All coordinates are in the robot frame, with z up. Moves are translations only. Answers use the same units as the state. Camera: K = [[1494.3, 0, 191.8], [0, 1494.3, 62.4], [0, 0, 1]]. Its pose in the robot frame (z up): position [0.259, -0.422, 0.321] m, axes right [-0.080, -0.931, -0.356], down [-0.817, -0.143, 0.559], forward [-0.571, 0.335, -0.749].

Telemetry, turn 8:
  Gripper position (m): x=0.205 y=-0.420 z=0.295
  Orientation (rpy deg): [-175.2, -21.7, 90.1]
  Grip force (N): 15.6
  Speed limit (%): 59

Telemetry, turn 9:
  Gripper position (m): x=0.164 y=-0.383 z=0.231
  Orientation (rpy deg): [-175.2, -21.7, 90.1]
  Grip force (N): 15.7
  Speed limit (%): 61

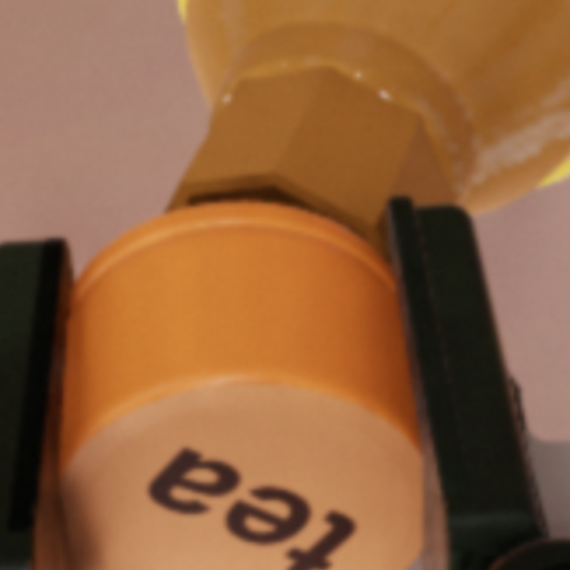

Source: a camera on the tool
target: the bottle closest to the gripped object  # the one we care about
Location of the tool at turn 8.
x=0.205 y=-0.420 z=0.295

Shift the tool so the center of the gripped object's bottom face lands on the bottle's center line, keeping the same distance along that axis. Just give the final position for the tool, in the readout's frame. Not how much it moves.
x=0.164 y=-0.385 z=0.231

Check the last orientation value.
[-175.2, -21.7, 90.1]
